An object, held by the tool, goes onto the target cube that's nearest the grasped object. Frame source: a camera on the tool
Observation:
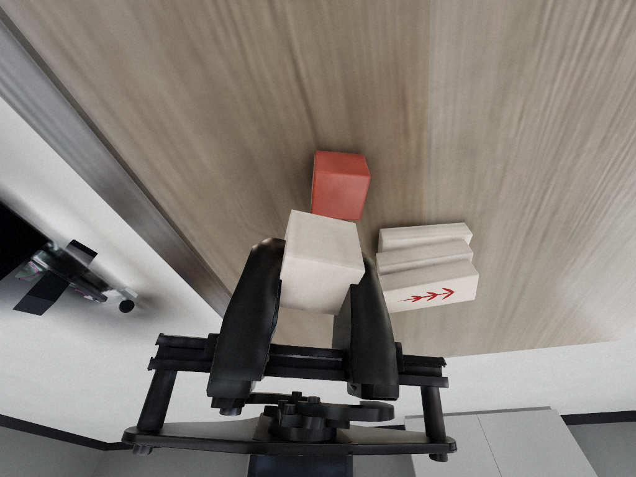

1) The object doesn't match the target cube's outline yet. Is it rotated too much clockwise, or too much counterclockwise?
It's rotated too much clockwise.
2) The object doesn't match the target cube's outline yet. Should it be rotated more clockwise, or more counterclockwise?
It should be rotated more counterclockwise.
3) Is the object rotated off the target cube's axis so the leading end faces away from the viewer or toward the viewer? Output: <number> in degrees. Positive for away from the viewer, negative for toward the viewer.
1
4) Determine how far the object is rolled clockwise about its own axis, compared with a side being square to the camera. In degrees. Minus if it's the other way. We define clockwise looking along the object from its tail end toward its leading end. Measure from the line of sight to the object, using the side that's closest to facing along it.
15
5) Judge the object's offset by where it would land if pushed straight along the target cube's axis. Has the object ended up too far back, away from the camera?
Yes
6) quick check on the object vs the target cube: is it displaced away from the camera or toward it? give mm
away from the camera, 3.4 mm
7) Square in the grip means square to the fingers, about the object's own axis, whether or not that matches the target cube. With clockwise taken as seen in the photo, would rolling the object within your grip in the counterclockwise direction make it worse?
No
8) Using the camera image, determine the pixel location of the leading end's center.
(315, 240)
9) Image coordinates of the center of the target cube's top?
(338, 198)
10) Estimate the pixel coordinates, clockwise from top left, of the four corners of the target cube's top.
(314, 171), (371, 176), (360, 221), (310, 217)
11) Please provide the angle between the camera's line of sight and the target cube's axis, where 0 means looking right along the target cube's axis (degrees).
32 deg
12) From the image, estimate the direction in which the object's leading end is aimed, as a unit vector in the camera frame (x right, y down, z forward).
[-0.01, -0.64, 0.77]
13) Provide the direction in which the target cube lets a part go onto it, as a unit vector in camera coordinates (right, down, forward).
[0.00, -0.66, 0.75]
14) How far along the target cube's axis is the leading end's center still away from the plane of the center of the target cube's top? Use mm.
30.0 mm
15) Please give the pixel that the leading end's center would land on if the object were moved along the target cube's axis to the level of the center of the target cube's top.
(316, 204)
